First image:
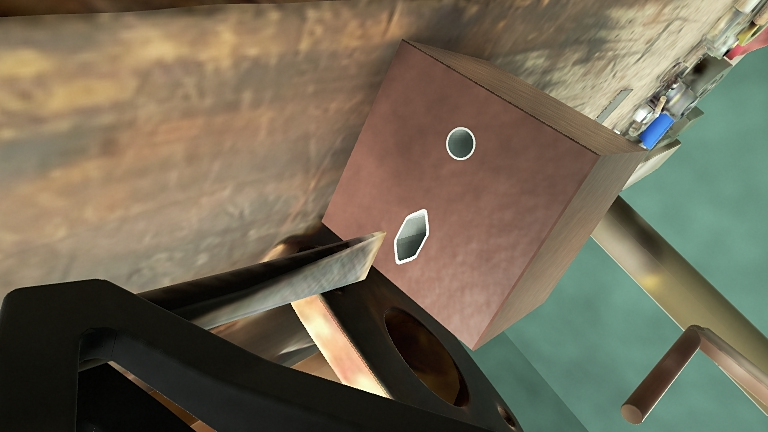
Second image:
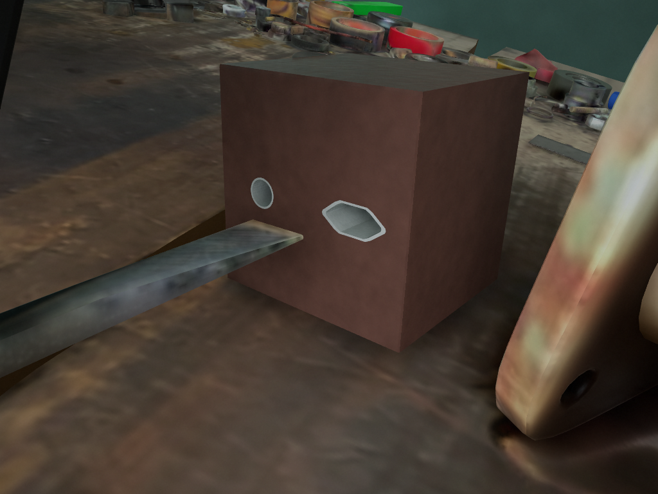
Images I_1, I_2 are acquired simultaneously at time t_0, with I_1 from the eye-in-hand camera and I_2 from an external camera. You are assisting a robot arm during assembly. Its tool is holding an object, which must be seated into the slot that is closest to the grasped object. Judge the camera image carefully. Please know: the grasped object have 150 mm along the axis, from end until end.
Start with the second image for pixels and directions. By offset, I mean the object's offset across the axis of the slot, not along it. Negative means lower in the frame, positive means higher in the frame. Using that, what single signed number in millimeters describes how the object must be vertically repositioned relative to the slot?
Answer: -5.1 mm
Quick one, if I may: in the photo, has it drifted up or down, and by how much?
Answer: Up, 5.1 mm
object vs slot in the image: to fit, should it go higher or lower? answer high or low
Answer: low
